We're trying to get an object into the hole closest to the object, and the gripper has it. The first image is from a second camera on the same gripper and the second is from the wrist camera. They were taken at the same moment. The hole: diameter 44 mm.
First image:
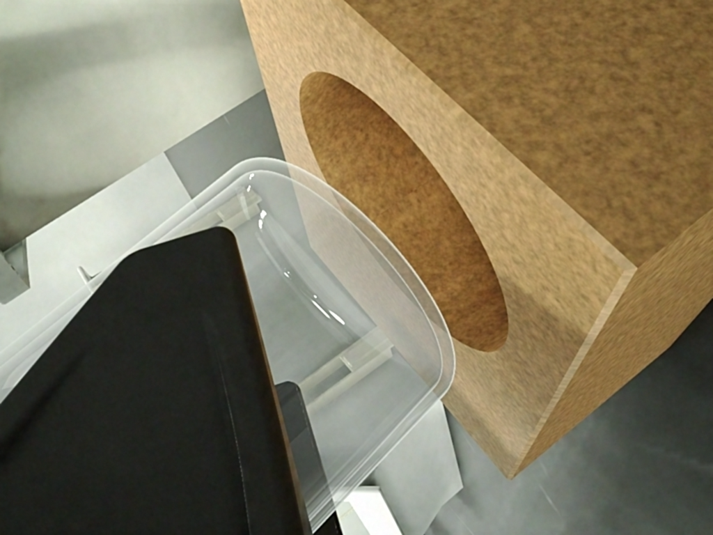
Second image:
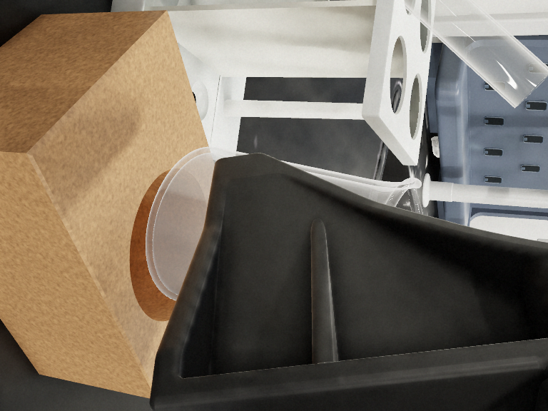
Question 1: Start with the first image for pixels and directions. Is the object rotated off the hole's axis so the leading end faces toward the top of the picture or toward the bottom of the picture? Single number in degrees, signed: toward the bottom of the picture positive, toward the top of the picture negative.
-7

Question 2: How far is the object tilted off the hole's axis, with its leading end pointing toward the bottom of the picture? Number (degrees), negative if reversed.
-7

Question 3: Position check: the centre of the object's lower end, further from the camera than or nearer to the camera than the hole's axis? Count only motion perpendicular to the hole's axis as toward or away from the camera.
Further

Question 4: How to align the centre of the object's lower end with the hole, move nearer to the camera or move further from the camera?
Nearer

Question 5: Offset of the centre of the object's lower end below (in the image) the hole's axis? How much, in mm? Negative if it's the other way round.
2.2

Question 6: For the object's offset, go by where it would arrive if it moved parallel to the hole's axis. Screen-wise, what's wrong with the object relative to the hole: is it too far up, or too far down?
It's too far down on the screen.

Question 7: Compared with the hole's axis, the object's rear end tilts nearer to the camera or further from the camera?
Nearer

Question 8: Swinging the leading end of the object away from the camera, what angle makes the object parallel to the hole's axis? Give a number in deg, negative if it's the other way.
-6
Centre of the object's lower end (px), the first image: (351,269)
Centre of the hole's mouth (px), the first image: (395,219)
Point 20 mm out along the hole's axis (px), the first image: (273,304)
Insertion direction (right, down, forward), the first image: [0.80, -0.57, 0.22]
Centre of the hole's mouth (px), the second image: (173,244)
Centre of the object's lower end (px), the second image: (189,221)
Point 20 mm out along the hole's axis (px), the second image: (236,251)
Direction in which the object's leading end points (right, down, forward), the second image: [-0.88, -0.21, 0.43]
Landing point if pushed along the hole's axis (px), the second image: (167,219)
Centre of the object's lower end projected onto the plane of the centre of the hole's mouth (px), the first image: (390,241)

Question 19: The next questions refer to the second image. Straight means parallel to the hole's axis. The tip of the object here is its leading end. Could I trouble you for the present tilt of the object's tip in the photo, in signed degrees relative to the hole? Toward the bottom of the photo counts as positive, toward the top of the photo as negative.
-8°

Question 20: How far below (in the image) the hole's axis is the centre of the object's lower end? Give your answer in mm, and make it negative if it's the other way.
-6.9

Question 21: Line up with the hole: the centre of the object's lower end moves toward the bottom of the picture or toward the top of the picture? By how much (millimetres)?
Down, 6.9 mm

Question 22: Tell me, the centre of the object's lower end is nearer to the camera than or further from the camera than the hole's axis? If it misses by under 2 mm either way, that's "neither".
Nearer

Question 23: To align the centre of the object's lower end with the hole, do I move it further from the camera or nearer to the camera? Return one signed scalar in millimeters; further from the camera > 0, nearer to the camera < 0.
5.1
